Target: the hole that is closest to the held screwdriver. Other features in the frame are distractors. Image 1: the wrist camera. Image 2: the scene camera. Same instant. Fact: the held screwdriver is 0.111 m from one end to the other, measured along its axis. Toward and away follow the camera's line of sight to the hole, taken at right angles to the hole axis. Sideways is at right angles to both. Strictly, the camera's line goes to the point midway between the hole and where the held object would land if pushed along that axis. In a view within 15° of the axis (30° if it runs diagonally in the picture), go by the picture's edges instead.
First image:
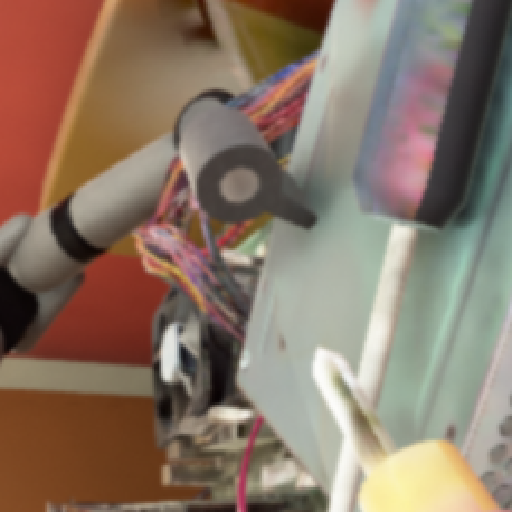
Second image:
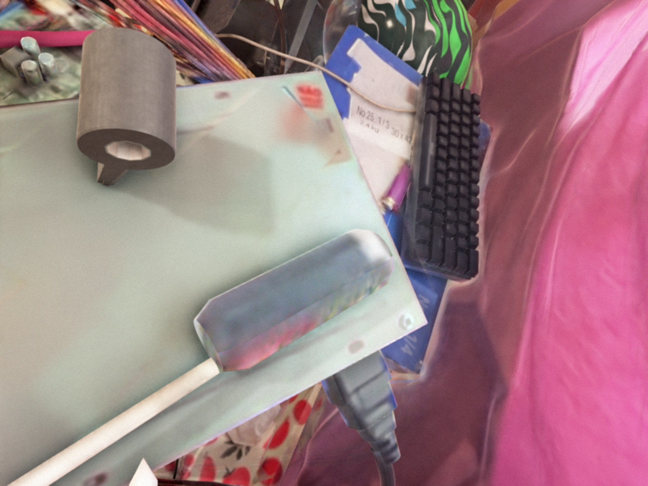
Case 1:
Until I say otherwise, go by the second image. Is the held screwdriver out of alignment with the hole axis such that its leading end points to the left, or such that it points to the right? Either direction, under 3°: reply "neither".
neither

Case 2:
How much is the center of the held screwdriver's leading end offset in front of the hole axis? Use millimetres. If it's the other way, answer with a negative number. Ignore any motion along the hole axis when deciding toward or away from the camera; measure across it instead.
4.4

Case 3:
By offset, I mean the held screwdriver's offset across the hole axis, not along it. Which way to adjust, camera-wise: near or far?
Far.

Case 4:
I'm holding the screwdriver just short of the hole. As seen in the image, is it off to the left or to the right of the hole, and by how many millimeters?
To the right, 4.6 mm

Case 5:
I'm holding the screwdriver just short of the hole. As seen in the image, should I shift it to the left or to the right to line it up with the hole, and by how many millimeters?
To the left, 4.6 mm
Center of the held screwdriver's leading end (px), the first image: [317, 347]
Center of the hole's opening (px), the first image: [239, 185]
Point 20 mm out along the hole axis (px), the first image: [258, 224]
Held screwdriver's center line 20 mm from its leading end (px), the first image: [366, 434]
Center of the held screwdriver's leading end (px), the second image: [143, 457]
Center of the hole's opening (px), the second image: [128, 151]
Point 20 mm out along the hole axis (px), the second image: [125, 228]
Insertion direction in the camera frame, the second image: [-0.09, -0.97, 0.24]
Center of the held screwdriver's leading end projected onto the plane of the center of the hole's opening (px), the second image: [149, 145]
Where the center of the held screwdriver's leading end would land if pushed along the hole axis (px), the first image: [229, 165]
